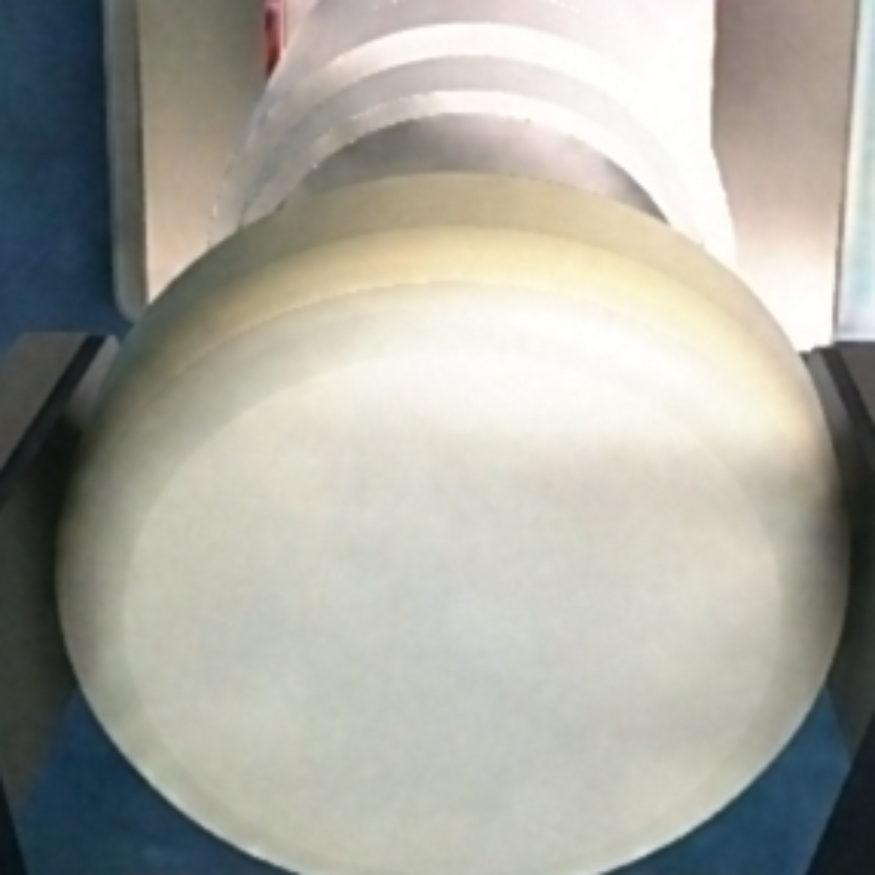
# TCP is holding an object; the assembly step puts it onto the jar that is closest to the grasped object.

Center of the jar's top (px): (468, 328)
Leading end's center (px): (461, 498)
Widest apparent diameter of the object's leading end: 747 px
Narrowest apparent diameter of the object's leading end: 612 px
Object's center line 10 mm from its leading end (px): (456, 588)
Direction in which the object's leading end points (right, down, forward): [-0.05, -0.38, 0.92]
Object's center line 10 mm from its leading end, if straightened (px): (456, 575)
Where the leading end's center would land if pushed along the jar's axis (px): (471, 331)
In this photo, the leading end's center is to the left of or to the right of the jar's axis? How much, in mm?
Right, 0.2 mm
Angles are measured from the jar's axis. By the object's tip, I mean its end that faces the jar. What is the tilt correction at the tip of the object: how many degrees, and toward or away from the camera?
6° away from the camera
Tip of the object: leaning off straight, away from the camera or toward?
Toward
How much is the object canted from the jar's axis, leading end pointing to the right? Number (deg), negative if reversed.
-1
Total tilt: 6°
